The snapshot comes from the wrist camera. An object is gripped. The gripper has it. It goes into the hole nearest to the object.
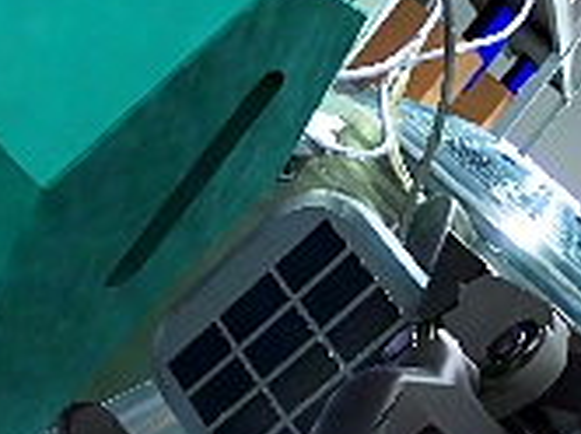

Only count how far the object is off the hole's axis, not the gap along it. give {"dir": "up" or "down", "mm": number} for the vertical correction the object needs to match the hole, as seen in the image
{"dir": "up", "mm": 5.7}

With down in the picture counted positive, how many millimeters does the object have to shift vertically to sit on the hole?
-5.7 mm

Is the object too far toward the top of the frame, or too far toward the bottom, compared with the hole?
Too far toward the bottom

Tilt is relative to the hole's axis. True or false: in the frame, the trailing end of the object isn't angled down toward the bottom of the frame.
False

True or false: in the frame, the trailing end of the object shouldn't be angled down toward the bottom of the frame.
True

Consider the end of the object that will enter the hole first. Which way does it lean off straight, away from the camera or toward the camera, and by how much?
Away from the camera, 12°

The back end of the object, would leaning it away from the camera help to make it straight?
Yes

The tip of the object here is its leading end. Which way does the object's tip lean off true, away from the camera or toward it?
Away

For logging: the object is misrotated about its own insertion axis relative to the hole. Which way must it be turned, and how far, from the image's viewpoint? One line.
counterclockwise 3 degrees

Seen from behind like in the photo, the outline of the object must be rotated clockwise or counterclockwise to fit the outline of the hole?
counterclockwise
